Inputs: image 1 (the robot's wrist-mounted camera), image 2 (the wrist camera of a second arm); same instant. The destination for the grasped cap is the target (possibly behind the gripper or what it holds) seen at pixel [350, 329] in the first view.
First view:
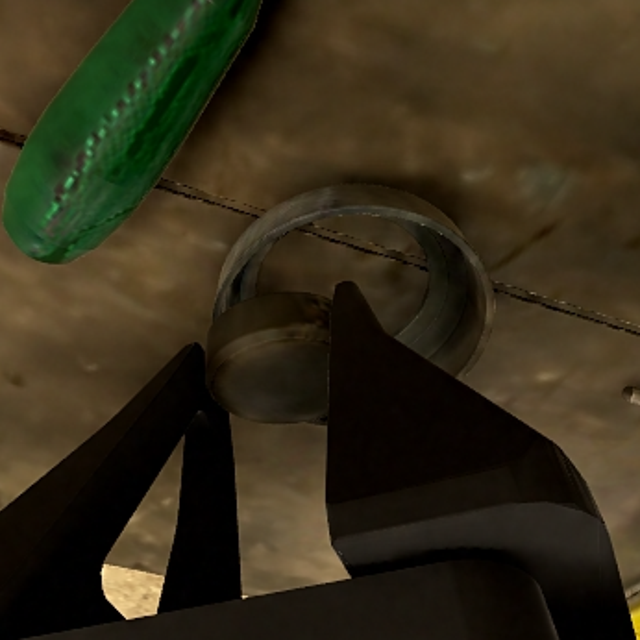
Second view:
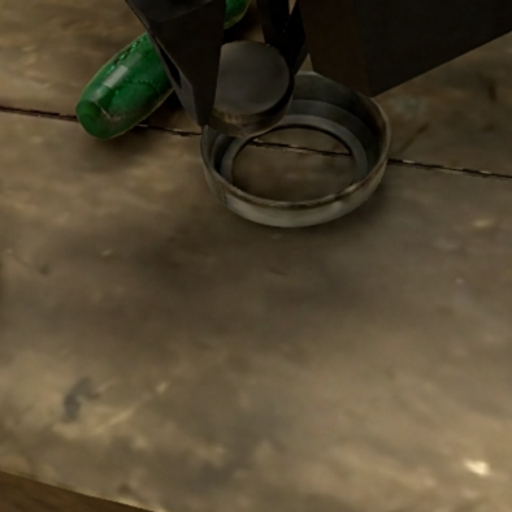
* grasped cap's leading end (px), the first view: [281, 341]
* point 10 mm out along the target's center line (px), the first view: [357, 358]
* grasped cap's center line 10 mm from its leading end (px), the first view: [286, 381]
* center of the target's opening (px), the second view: [294, 134]
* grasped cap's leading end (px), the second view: [242, 97]
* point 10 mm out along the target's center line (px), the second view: [295, 112]
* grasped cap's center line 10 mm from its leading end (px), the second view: [244, 79]
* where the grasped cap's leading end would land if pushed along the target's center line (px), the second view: [243, 125]
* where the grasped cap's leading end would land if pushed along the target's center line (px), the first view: [278, 304]
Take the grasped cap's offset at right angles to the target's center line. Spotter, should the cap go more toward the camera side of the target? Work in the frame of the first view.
No
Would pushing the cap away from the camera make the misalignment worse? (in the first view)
No
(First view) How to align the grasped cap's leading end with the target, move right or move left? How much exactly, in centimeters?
1.50 cm right
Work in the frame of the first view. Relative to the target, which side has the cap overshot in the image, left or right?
Left
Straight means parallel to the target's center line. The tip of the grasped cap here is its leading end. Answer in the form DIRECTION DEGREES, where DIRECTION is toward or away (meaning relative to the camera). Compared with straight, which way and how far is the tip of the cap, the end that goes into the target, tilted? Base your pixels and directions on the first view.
toward 13
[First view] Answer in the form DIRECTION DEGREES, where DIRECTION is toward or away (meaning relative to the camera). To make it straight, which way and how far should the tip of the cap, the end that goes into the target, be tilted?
away 13
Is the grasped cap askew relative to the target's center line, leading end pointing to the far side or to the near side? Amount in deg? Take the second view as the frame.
13° to the far side
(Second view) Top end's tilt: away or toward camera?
toward
